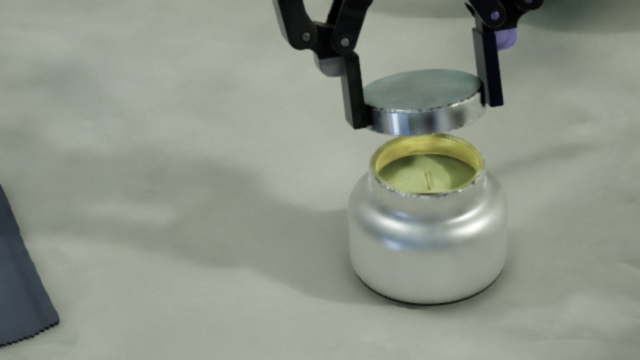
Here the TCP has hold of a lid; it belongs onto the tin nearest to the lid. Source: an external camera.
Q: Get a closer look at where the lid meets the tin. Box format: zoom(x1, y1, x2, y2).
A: zoom(330, 40, 530, 240)
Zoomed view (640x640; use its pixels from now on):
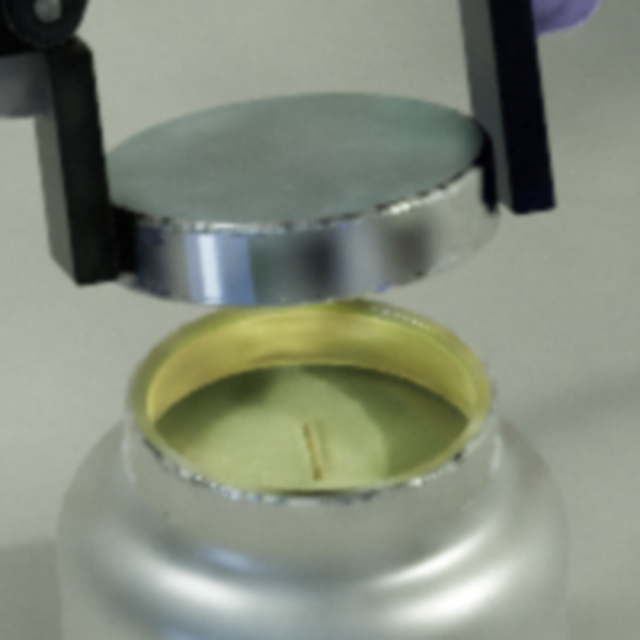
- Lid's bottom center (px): [297, 237]
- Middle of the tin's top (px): [310, 393]
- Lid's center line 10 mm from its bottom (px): [291, 177]
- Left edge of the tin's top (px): [121, 396]
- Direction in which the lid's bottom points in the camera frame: [0.11, 0.93, 0.36]
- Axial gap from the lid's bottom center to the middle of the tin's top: 23.3 mm
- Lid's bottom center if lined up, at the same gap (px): [309, 269]
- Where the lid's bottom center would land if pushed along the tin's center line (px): [299, 361]

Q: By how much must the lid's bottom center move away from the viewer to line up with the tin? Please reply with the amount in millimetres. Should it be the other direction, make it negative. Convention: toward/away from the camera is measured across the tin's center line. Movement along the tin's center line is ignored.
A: -9.2

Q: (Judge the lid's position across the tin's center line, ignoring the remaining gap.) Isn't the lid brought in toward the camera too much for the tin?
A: No

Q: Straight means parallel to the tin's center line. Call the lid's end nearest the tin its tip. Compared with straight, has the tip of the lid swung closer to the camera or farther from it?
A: closer

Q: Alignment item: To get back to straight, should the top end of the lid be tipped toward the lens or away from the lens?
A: The top end should be tipped 13° toward the lens.

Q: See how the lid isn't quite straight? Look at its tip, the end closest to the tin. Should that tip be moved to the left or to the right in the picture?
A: Left
